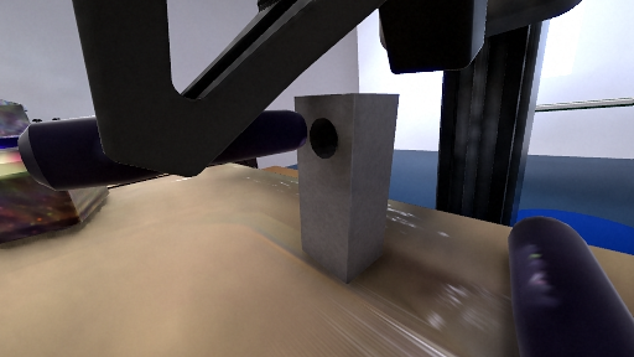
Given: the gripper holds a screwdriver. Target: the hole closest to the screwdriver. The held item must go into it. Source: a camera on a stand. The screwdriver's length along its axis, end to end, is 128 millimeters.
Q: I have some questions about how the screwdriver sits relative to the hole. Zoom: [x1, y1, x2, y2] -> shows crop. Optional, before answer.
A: [200, 40, 360, 200]
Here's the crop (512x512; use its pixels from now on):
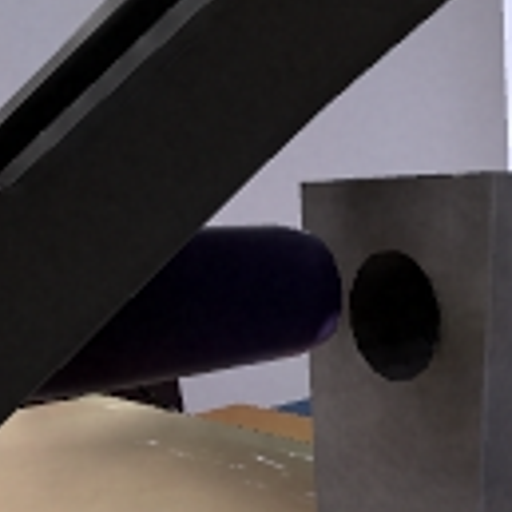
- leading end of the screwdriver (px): (315, 288)
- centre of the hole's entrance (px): (391, 317)
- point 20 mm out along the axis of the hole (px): (245, 343)
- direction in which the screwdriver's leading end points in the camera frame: [0.74, -0.25, 0.62]
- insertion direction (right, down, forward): [0.74, -0.24, 0.63]
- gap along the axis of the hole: 11.4 mm
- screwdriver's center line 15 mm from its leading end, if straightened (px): (183, 304)
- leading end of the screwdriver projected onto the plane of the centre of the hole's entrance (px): (394, 278)
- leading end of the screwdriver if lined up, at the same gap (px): (313, 331)
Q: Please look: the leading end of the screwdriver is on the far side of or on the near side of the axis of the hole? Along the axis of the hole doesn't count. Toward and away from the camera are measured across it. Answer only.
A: near side
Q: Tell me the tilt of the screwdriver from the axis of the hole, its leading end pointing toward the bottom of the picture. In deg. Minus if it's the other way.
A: -1
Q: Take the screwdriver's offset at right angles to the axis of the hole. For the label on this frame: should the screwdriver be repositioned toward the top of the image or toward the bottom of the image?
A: Bottom
